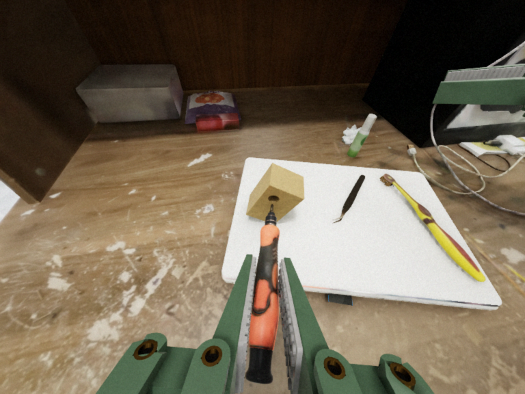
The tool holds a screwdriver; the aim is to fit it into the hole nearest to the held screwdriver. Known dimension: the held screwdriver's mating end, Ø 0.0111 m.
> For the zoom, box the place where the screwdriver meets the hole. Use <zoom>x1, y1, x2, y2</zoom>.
<zoom>230, 150, 330, 250</zoom>
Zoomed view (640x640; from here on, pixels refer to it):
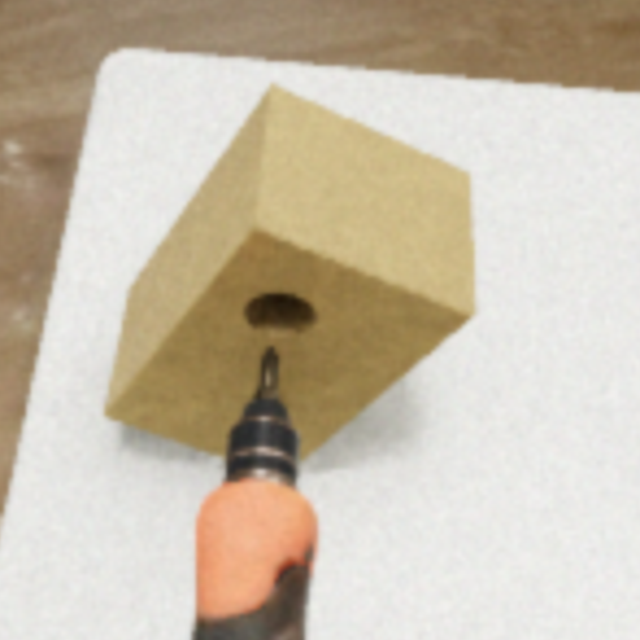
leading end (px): (271, 347)
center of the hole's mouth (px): (280, 315)
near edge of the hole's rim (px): (282, 293)
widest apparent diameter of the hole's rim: 72 px
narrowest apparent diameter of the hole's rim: 44 px
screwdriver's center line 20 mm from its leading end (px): (263, 447)
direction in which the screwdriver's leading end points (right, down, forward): [0.10, -0.74, 0.67]
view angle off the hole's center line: 53°
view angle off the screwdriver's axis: 50°
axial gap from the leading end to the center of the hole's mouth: 3.4 mm
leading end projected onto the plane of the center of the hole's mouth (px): (272, 330)
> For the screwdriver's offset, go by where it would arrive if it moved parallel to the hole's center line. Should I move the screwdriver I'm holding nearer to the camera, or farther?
I should move it nearer.
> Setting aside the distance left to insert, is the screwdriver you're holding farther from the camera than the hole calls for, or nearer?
Farther
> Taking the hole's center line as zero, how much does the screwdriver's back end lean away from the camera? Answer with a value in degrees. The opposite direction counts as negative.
-5
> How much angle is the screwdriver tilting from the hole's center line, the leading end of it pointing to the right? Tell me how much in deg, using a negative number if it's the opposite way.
-1
